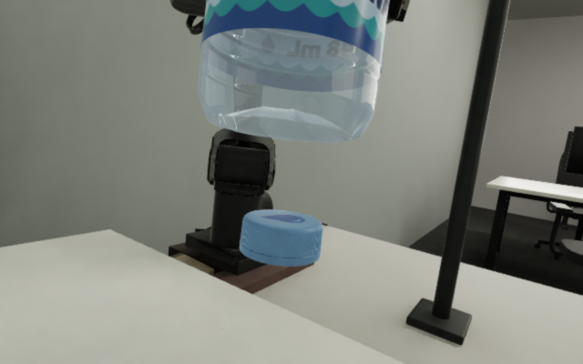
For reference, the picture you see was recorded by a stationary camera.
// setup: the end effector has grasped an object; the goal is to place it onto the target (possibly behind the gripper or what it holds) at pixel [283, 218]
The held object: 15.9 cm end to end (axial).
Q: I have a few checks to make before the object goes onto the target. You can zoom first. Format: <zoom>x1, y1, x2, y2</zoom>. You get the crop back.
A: <zoom>140, 0, 460, 320</zoom>
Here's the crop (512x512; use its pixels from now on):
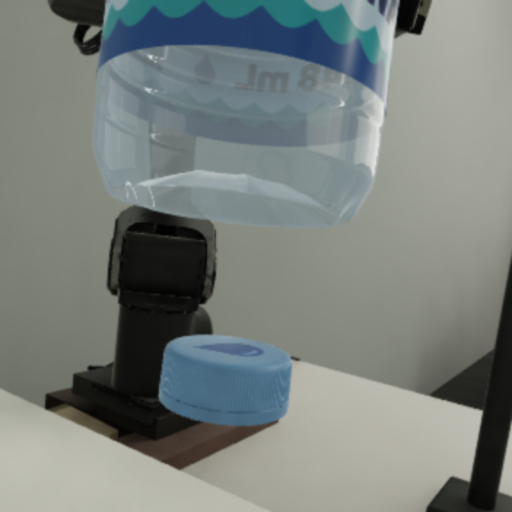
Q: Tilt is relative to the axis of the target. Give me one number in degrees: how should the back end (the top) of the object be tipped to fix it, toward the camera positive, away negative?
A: +8°
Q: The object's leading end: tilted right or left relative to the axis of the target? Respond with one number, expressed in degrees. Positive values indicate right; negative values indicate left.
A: 0
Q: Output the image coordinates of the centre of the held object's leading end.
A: (228, 210)
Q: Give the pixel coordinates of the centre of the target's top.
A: (229, 348)
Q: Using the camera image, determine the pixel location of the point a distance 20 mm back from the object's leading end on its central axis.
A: (239, 124)
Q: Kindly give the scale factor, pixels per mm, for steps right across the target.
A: 4.1
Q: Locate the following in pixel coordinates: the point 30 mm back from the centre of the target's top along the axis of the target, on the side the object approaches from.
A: (244, 224)
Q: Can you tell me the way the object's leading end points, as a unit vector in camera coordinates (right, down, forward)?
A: [-0.12, 0.99, 0.01]
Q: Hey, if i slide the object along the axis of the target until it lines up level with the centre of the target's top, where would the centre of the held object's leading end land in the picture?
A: (213, 348)
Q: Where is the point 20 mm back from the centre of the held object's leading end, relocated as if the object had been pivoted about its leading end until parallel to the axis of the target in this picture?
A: (238, 121)
